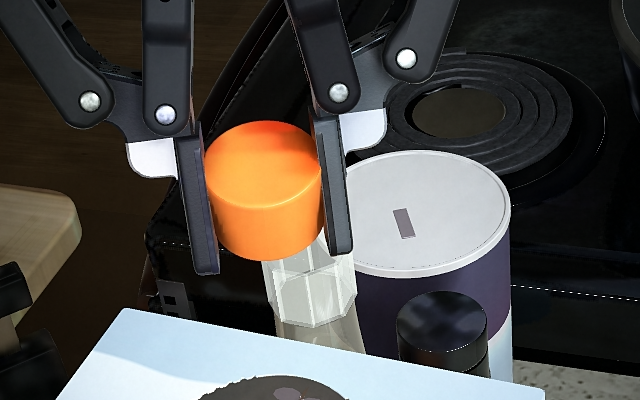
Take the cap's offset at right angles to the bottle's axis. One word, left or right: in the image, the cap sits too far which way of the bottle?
left
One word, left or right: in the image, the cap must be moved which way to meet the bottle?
right
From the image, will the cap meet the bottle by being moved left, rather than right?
No
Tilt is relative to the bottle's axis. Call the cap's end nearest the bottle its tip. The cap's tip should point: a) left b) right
b
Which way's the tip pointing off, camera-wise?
Away from the camera.
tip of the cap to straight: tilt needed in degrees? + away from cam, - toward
-11.9°
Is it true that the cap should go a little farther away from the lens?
Yes
